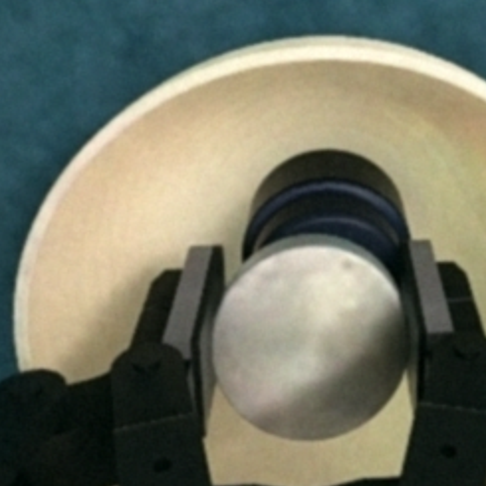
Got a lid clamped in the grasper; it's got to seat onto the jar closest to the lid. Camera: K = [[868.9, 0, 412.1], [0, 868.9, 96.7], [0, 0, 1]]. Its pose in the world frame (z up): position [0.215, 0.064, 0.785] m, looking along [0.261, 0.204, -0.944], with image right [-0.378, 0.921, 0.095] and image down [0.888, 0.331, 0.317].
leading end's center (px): x=312, y=325
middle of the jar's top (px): x=328, y=284
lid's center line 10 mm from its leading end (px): x=311, y=340
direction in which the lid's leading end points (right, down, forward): [-0.10, -0.05, 0.99]
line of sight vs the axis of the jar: 30.6 degrees
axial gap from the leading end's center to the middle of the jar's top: 7.5 mm
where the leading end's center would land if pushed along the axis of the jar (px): x=312, y=306
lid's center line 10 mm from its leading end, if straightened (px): x=311, y=353

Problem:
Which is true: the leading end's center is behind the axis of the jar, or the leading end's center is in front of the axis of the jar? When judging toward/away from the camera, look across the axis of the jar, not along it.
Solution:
behind

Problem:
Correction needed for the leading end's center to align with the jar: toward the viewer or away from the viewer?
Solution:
toward

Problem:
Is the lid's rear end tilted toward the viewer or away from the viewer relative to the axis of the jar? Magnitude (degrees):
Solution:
15.6 degrees toward

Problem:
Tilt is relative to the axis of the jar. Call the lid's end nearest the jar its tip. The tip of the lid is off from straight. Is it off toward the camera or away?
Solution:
away

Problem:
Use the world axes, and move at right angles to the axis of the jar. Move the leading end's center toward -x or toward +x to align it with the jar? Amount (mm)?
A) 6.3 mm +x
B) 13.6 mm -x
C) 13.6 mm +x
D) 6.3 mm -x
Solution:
D

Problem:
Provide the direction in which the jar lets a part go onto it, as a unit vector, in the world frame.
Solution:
[0.00, 0.00, -1.00]

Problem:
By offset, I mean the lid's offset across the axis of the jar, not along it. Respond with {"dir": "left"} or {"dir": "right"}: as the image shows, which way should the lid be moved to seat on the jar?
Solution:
{"dir": "right"}

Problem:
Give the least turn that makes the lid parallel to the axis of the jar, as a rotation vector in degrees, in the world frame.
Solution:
[-5, 15, 0]

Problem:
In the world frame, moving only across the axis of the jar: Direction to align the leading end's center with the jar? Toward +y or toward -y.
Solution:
+y

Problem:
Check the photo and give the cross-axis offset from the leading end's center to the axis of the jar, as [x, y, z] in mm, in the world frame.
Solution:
[-6.3, 1.3, 0.0]
